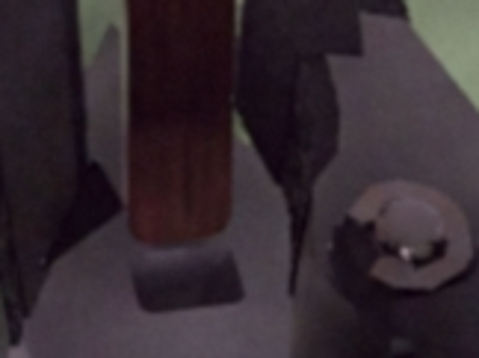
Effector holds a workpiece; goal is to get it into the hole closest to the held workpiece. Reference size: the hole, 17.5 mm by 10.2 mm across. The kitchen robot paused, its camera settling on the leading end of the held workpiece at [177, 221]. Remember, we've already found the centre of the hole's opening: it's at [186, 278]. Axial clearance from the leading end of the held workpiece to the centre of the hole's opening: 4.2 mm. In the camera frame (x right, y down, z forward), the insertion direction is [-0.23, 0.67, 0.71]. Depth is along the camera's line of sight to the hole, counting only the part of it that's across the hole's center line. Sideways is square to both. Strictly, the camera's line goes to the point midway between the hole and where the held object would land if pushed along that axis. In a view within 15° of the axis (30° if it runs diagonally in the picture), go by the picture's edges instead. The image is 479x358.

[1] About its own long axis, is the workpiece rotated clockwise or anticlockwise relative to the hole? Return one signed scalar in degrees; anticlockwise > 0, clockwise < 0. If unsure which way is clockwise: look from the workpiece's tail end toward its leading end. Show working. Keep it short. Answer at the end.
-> Across its leading end, its midline runs from [134, 227] to [219, 216]
Matched to the hole, that would run from [135, 231] to [218, 212]
So it's rolled about 7° clockwise
=> -7
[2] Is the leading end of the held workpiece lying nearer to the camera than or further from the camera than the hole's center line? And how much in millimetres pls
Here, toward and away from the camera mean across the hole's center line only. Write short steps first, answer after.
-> Leading end at [177, 221], hole at [186, 278]
Gap along the axis ≈ 4.2 mm
Pushed straight in, it lands at [170, 236]
Its miss has a component of 30.9 px further from the camera
Scale that way ≈ 5.41 px/mm
Offset = 30.9 / 5.41 = 5.7 mm
=> Further, 5.7 mm
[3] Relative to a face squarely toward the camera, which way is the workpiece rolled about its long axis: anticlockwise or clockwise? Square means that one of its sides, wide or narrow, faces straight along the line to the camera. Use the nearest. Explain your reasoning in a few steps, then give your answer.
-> Across its leading end, its midline runs from [134, 227] to [219, 216]
Square to the camera, that would run from [133, 221] to [220, 222]
So it's rolled about 9° anticlockwise
=> Anticlockwise
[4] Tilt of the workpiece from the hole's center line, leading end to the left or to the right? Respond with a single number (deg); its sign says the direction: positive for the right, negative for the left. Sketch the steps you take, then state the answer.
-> Leading end at [177, 221]
30 mm back along its center line: [177, 97]
If it were straight, that would be at [230, 103]
The difference has a component of 49.9 px to the left
At about 7.34 px/mm, that's 49.9 / 7.34 = 6.8 mm
Its tail end leans asin(6.8 / 30) = 13° that way, so its leading end points to the right
=> 13
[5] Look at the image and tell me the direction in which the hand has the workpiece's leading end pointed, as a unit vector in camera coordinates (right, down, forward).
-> [0.01, 0.69, 0.72]
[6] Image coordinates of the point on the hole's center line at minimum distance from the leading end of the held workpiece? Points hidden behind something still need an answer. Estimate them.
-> [193, 264]
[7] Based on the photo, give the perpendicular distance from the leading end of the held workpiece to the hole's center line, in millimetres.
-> 7.6 mm
